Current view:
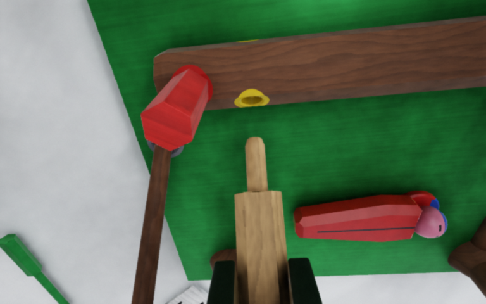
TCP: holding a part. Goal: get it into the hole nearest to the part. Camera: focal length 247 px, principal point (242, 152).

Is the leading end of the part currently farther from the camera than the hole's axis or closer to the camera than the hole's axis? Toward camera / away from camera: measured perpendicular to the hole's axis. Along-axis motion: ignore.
farther
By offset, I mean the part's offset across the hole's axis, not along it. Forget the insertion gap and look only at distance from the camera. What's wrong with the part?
Too far from the camera.
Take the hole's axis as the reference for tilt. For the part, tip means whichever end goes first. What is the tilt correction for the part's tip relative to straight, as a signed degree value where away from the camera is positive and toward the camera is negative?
-3.7°
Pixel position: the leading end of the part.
(254, 139)
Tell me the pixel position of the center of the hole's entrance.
(251, 101)
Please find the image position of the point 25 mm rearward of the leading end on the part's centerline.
(258, 200)
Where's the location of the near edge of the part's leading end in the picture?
(254, 136)
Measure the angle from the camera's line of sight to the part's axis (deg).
71.7
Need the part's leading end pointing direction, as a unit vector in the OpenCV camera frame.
[-0.05, -0.96, 0.27]
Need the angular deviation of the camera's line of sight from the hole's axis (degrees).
66.8
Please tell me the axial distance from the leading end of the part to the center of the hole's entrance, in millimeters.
13.9
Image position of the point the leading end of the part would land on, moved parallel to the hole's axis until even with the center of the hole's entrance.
(252, 107)
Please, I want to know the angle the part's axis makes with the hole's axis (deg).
3.7
